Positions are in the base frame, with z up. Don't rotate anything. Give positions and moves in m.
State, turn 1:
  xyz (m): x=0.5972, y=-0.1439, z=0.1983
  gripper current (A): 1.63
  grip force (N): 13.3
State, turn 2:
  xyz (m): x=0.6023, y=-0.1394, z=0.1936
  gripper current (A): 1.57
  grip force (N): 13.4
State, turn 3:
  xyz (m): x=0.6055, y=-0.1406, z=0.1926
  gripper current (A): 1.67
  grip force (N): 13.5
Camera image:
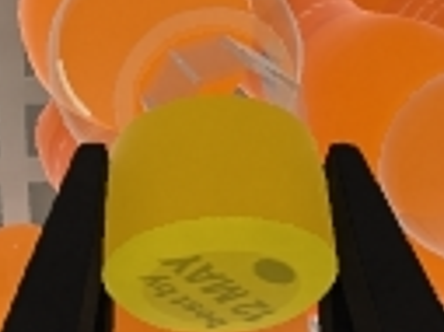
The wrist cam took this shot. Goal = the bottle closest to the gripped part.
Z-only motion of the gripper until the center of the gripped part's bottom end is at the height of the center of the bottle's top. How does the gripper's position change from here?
x=0.0000, y=0.0000, z=-0.0084
